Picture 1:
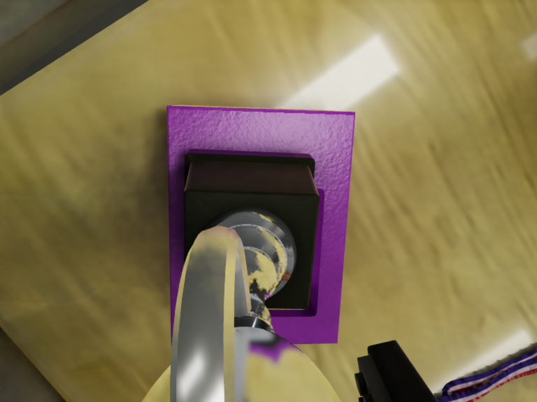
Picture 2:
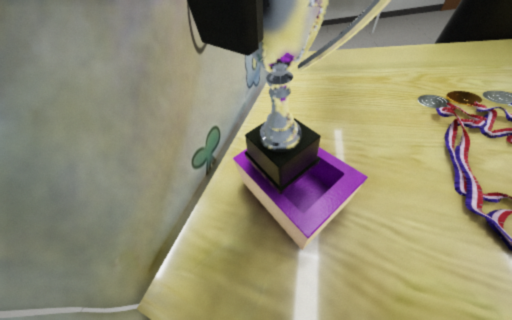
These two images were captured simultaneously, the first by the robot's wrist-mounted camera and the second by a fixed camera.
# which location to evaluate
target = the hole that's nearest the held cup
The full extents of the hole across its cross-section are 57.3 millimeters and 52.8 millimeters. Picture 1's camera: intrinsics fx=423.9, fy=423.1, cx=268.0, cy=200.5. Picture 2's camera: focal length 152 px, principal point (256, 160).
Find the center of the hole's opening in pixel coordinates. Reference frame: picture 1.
(258, 254)
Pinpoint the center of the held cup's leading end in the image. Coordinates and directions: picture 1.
(247, 215)
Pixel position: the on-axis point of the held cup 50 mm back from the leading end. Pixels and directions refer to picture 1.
(251, 276)
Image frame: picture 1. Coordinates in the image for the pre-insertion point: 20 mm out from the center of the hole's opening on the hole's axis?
(262, 273)
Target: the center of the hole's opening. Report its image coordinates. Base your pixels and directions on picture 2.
(298, 171)
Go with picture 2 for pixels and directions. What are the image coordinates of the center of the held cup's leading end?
(280, 159)
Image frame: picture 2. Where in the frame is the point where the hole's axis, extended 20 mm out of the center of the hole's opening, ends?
(300, 158)
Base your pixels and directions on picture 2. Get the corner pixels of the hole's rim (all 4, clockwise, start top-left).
(257, 169), (295, 141), (345, 173), (303, 214)
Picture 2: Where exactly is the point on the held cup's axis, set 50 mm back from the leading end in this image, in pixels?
(282, 119)
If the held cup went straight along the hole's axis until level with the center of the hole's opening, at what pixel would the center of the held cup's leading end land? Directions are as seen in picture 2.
(280, 163)
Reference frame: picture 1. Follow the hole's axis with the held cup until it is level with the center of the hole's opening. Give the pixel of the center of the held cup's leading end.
(246, 212)
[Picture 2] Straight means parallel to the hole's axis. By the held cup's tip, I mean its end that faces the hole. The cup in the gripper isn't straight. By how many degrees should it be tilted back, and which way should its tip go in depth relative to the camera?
4.4°, tip toward the camera
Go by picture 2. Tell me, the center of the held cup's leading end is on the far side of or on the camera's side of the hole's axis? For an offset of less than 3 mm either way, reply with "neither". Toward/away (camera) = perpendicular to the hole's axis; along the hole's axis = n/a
Far side
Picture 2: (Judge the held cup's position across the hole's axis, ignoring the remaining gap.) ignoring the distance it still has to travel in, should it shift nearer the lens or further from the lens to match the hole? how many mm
nearer the lens, 9 mm
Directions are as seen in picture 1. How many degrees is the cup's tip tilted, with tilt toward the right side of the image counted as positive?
1.9°
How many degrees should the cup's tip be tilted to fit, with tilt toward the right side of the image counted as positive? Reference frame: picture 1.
-1.9°
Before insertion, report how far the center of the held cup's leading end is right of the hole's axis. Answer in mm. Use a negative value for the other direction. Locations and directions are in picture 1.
-2
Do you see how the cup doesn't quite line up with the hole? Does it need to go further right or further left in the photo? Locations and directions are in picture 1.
It needs to go further right.
